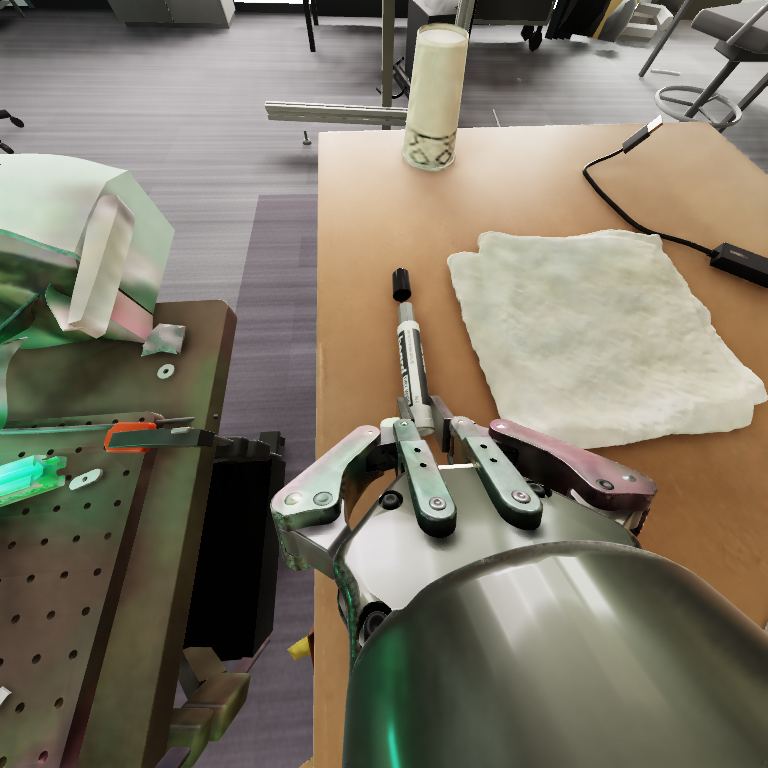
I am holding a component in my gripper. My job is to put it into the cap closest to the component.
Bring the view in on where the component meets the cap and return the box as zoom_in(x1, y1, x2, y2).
zoom_in(350, 270, 450, 370)
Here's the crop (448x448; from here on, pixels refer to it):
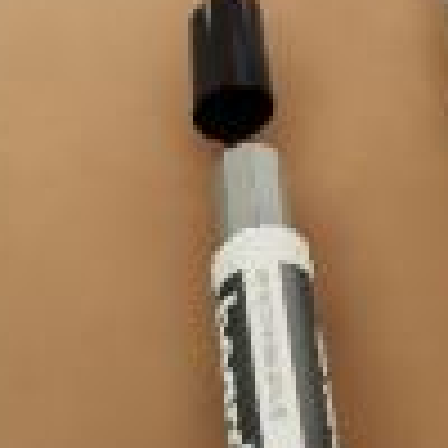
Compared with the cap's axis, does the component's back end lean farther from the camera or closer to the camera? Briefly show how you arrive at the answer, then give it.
Leading end at (248, 168)
50 mm back along its center line: (273, 368)
If it were straight, that would be at (267, 389)
The difference has a component of 18.0 px closer to the camera
At about 2.7 px/mm, that's 18.0 / 2.7 = 6.7 mm
Its back end leans asin(6.7 / 50) = 8° that way, so its leading end points farther from the camera
Answer: Closer
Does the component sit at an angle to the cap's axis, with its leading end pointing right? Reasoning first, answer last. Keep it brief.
Leading end at (248, 168)
50 mm back along its center line: (273, 368)
If it were straight, that would be at (267, 389)
The difference has a component of 7.5 px right
At about 5.6 px/mm, that's 7.5 / 5.6 = 1.3 mm
Its back end leans asin(1.3 / 50) = 1° that way, so its leading end points left
Answer: No
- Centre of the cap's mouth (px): (233, 113)
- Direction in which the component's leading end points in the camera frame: [-0.05, -0.86, 0.50]
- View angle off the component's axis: 43°
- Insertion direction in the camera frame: [-0.04, -0.92, 0.38]
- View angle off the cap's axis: 48°
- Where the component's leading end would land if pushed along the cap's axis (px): (243, 112)
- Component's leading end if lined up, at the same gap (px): (238, 169)
